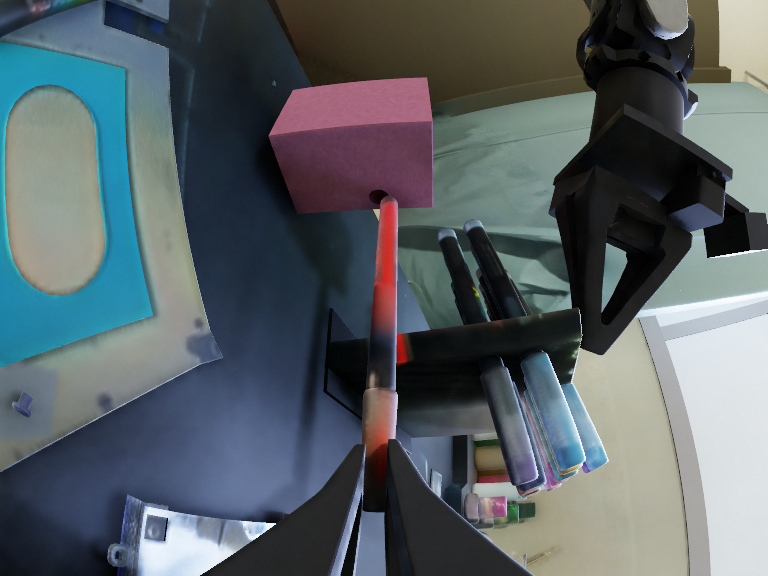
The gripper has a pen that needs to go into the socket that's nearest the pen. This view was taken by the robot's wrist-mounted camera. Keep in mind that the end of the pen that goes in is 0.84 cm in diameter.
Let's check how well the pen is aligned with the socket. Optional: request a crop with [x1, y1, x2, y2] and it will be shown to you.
[330, 180, 430, 280]
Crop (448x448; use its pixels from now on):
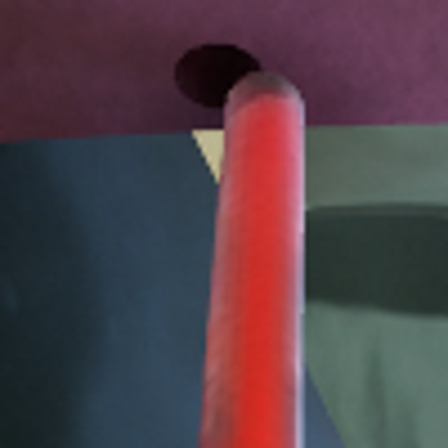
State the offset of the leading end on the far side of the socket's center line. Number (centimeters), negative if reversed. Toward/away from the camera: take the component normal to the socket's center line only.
0.03
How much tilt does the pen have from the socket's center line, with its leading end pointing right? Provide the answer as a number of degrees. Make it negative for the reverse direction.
0
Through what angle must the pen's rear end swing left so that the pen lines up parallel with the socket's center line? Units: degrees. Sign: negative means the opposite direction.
0
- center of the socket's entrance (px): (218, 76)
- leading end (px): (264, 91)
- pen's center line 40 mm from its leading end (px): (250, 404)
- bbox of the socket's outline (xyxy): [173, 43, 263, 108]
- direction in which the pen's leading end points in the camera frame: [0.04, -0.84, 0.54]
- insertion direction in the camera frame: [0.04, -0.84, 0.55]
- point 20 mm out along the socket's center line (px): (207, 216)
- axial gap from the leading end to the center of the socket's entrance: 0.15 cm
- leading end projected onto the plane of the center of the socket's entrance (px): (265, 81)
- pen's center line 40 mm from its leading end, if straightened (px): (249, 401)
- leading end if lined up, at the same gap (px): (217, 86)
